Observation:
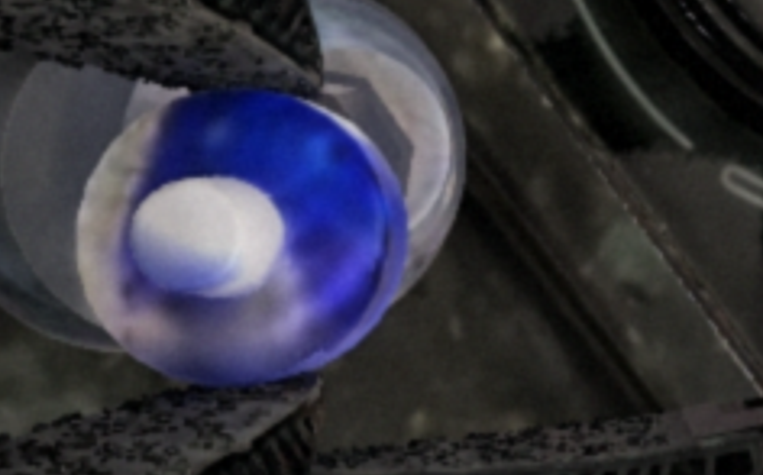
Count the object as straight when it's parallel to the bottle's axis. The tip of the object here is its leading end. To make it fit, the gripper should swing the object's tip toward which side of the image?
Left
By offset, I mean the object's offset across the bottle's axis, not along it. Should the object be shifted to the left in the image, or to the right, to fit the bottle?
It should be shifted to the right.
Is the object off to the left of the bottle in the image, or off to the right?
It's off to the left.
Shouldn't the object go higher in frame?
Yes
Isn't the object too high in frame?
No
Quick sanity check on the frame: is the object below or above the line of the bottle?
Below
